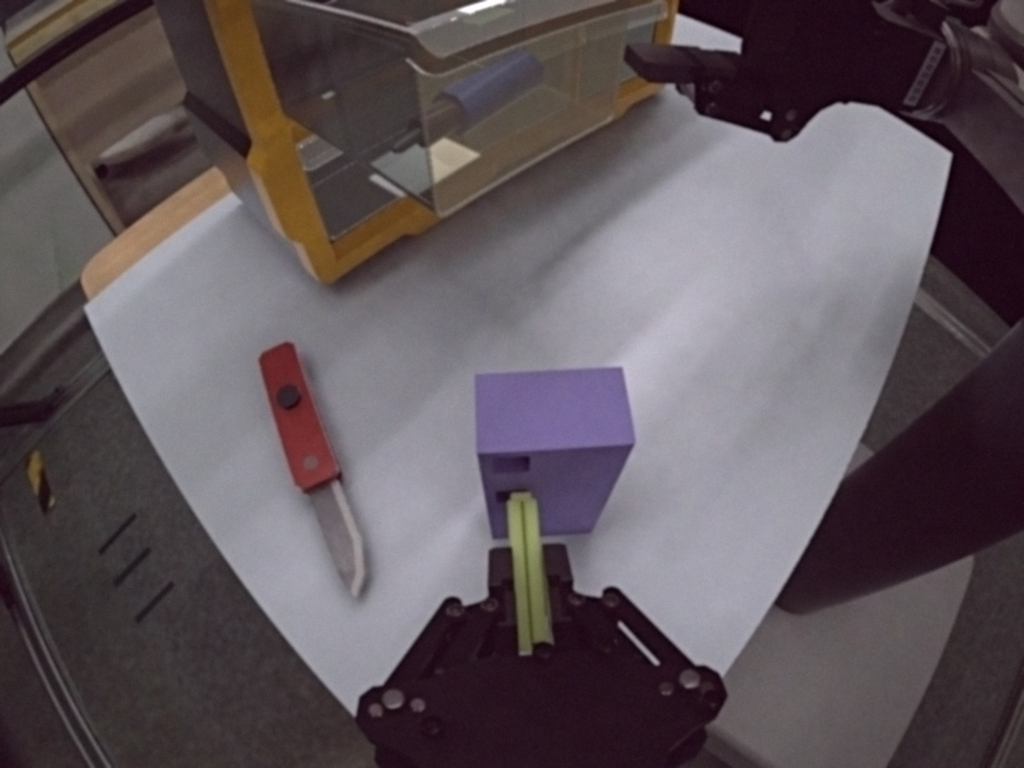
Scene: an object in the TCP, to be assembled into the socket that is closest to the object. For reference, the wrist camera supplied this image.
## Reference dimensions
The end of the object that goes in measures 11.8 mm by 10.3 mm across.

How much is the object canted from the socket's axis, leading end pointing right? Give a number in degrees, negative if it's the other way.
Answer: 0
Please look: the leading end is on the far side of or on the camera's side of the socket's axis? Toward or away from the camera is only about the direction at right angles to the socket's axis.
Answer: Camera's side
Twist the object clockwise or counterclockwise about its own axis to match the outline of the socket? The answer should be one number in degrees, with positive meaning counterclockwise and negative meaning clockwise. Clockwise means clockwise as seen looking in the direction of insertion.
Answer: 0
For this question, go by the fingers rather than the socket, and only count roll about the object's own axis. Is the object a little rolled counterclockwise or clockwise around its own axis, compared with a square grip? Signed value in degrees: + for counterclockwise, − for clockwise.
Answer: 0
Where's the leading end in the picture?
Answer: [520, 495]
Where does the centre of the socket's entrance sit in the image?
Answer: [511, 496]
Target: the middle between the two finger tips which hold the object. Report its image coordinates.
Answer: [526, 554]
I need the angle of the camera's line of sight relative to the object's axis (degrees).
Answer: 72 degrees
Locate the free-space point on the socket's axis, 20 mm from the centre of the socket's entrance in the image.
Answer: [514, 548]
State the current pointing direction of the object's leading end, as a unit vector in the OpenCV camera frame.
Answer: [-0.06, -0.87, 0.50]
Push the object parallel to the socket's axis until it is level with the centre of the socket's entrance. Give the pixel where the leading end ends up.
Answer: [520, 489]
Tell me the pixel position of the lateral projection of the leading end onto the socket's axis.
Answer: [512, 502]
